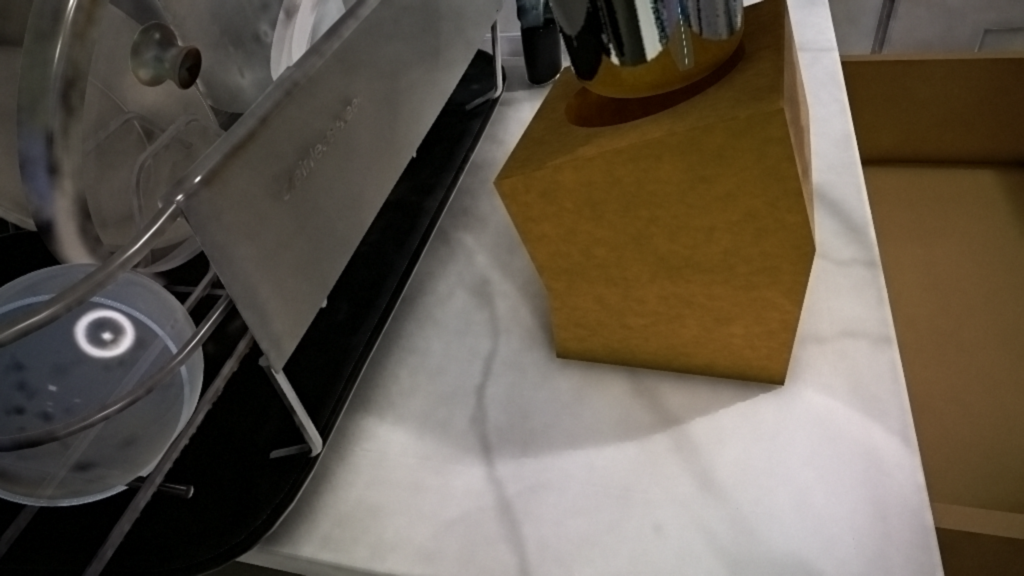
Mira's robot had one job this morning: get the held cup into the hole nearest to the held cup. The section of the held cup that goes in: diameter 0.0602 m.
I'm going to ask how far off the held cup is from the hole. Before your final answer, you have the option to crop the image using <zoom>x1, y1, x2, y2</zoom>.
<zoom>500, 0, 850, 350</zoom>
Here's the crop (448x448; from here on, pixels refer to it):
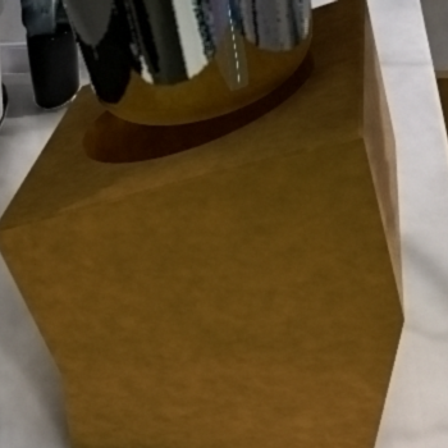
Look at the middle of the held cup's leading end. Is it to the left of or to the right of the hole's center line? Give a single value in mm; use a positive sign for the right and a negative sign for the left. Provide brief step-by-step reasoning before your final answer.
Leading end at [201, 74], hole at [192, 101]
Gap along the axis ≈ 5.3 mm
Pushed straight in, it lands at [207, 92]
Its miss has a component of 17.1 px to the right
Scale that way ≈ 3.83 px/mm
Offset = 17.1 / 3.83 = 4.5 mm
Answer: 4.5
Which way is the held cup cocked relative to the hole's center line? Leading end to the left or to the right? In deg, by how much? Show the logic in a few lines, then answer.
Leading end at [201, 74]
20 mm back along its center line: [187, 2]
If it were straight, that would be at [178, 1]
The difference has a component of 8.1 px to the right
At about 4.11 px/mm, that's 8.1 / 4.11 = 2.0 mm
Its tail end leans asin(2.0 / 20) = 6° that way, so its leading end points to the left
Answer: 6° left
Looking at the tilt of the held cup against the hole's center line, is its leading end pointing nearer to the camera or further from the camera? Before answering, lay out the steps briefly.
If it were straight, the held cup would be seen about 72° from end-on
It's seen about 64° from end-on
Its tail end leans 72 - 64 = 8° nearer to the camera, so its leading end points further from the camera
Answer: further
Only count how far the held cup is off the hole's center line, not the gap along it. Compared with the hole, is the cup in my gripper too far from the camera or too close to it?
It's too far from the camera.
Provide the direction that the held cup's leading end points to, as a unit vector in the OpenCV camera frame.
[0.32, 0.69, 0.64]
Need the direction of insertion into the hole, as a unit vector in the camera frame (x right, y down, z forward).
[0.41, 0.76, 0.50]
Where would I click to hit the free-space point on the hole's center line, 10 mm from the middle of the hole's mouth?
[180, 66]
